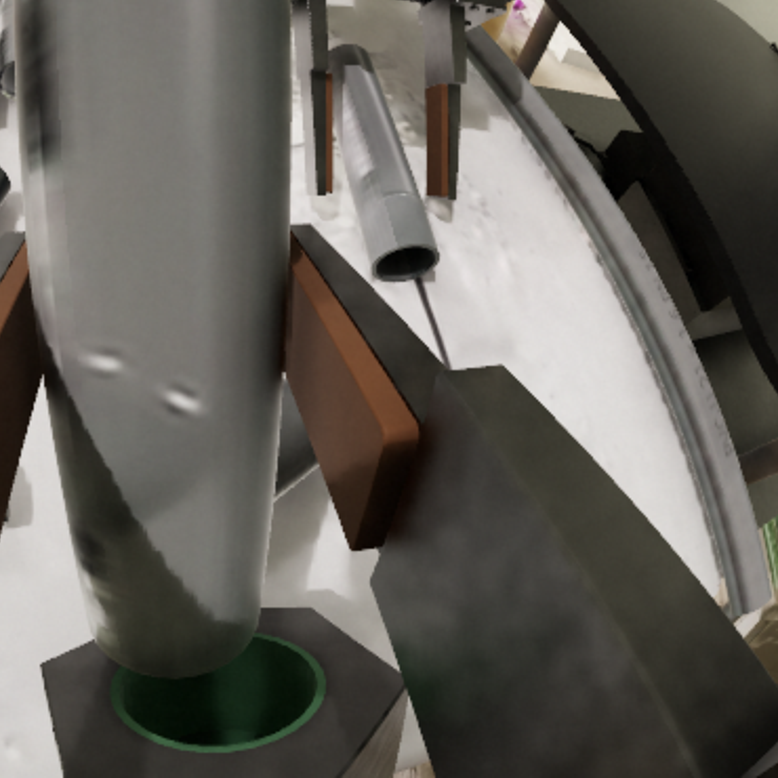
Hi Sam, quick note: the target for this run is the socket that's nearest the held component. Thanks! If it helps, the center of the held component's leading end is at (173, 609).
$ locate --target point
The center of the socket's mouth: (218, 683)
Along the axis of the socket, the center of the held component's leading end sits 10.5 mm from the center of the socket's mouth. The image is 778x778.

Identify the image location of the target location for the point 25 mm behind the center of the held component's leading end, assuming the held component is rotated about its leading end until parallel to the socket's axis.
(166, 492)

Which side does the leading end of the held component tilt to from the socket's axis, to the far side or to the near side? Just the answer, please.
Far side

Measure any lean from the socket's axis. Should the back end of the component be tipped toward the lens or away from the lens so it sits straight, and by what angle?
Away from the lens, 23.1°

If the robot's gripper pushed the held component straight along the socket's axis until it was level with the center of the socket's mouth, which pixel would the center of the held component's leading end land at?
(175, 651)

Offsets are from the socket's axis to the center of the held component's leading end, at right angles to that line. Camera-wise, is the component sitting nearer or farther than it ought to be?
farther

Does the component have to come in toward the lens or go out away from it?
in

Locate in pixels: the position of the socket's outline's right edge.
(315, 673)

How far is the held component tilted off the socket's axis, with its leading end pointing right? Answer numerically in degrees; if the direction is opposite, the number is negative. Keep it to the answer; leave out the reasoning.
-1.2

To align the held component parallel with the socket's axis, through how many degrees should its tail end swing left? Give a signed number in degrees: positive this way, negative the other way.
1.2

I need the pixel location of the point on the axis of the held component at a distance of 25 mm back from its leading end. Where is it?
(169, 521)

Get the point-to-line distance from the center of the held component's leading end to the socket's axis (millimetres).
13.9 mm
